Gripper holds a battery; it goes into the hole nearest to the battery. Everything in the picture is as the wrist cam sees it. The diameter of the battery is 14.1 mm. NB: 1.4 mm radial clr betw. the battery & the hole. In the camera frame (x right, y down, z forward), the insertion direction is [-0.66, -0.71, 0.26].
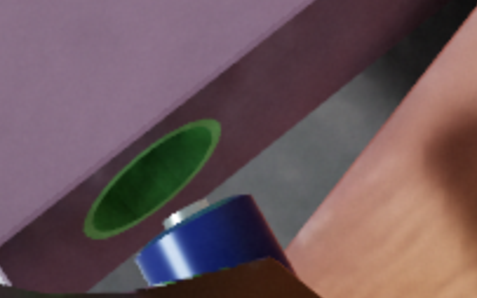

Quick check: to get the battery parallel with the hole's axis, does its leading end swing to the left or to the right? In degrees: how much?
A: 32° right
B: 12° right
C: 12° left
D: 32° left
C

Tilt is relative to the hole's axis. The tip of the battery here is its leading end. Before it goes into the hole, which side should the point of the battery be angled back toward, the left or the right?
It should be angled back toward the left.

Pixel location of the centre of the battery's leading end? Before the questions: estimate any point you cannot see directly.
[184, 211]

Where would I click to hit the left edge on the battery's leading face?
[135, 238]

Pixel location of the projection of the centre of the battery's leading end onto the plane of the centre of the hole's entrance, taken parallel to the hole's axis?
[138, 158]

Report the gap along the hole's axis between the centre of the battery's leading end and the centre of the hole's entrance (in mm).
7.9

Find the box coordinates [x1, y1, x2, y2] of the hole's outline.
[92, 126, 212, 232]

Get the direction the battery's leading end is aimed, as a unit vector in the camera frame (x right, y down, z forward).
[-0.50, -0.86, 0.09]

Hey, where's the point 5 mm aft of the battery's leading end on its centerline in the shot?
[207, 251]

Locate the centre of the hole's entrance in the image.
[153, 179]

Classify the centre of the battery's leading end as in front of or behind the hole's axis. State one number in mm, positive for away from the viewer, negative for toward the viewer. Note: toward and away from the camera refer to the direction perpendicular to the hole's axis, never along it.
-8.8

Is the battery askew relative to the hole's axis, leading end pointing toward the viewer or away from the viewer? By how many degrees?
11° toward

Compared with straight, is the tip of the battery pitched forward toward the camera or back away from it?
The tip is pitched forward toward the camera.

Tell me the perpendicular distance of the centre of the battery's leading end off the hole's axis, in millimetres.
8.8
